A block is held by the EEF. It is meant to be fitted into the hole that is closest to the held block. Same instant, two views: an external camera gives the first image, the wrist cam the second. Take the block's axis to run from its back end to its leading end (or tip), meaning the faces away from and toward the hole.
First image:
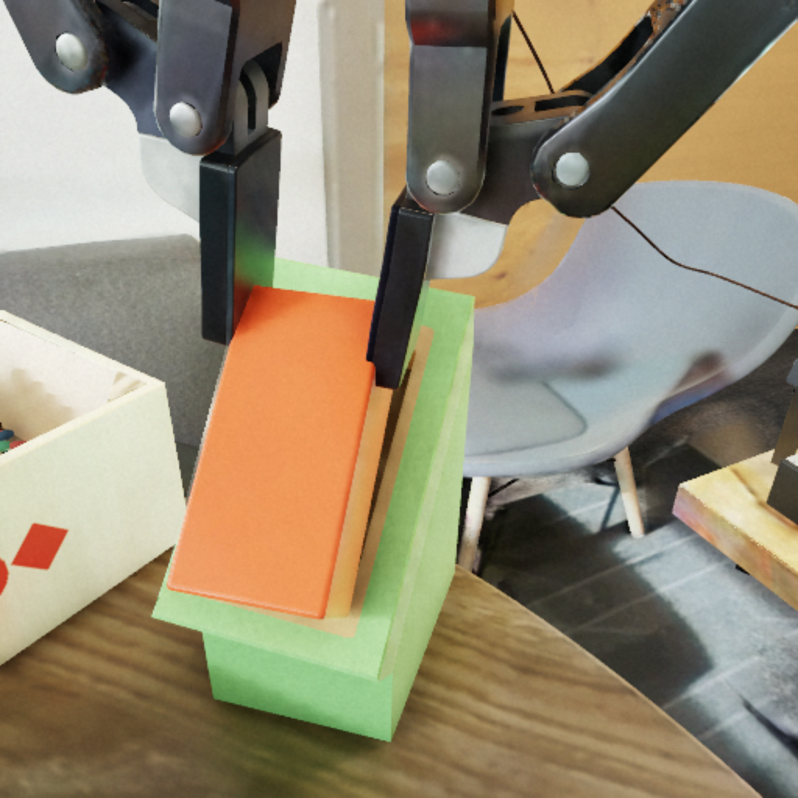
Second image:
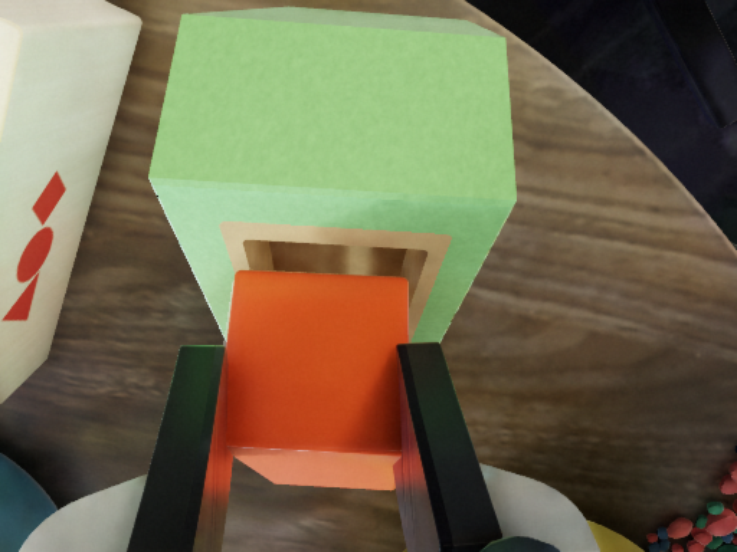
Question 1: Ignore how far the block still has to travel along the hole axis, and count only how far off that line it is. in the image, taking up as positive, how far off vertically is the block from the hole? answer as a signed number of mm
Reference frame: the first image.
-3.4 mm
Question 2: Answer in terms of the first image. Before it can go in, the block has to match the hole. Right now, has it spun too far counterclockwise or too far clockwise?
counterclockwise
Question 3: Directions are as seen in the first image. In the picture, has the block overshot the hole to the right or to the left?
It has overshot to the left.
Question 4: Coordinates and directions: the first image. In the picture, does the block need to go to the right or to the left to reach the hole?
It needs to go to the right.
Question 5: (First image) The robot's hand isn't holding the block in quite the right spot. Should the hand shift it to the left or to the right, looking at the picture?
It should shift it to the right.
